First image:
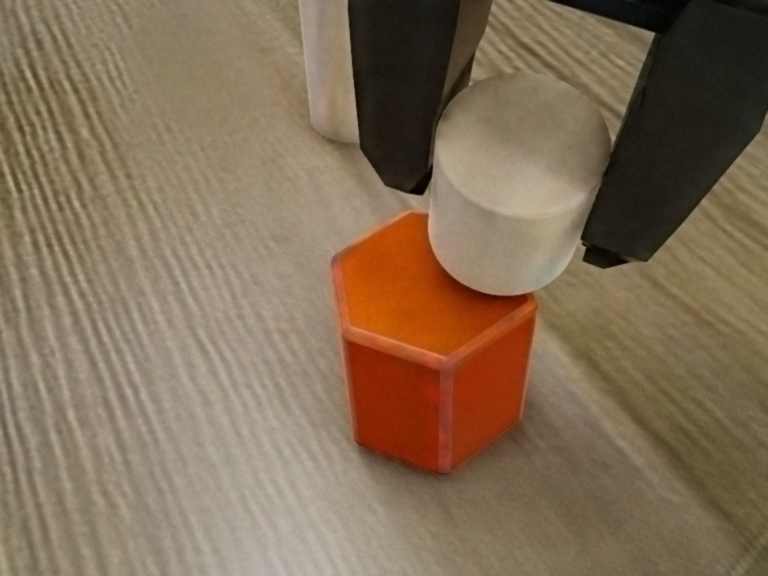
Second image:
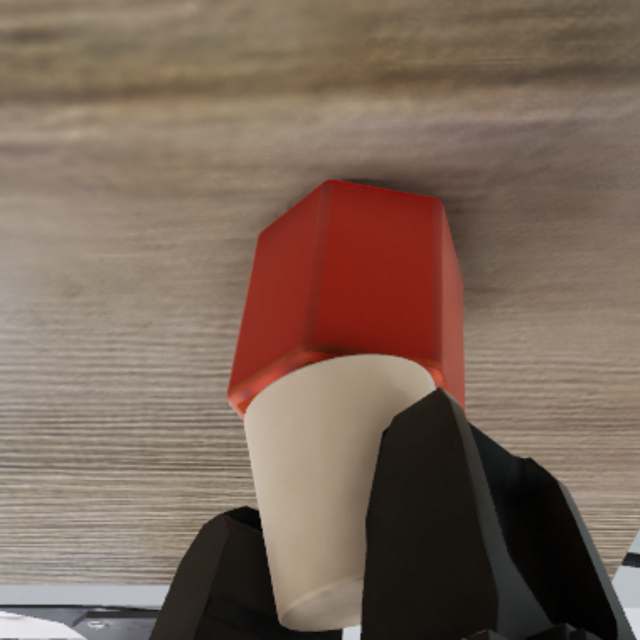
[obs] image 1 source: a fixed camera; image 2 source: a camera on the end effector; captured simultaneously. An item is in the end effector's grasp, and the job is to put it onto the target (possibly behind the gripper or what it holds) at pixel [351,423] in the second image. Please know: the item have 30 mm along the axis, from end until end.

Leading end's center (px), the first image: (502, 229)
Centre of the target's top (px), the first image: (430, 278)
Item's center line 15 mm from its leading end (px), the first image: (510, 189)
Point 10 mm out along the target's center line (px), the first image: (431, 242)
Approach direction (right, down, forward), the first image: [0.04, 0.67, 0.74]
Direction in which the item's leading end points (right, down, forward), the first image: [0.02, 0.42, 0.91]
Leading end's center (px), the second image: (341, 405)
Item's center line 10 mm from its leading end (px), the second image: (355, 465)
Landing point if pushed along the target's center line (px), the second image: (344, 370)
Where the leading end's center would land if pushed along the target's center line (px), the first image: (499, 253)

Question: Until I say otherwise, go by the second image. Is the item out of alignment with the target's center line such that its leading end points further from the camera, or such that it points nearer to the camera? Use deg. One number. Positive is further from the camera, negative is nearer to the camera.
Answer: -4

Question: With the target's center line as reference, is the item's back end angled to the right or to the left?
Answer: Right

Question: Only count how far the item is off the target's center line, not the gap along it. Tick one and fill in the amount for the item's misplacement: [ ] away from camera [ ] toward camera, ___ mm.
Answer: Toward camera, 15.4 mm

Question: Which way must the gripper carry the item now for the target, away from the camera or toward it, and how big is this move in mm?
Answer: Away from the camera, 15.4 mm.

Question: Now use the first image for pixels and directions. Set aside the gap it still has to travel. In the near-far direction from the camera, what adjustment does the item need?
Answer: Move it nearer the camera.

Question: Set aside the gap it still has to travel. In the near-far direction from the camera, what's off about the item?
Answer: It's too far from the camera.
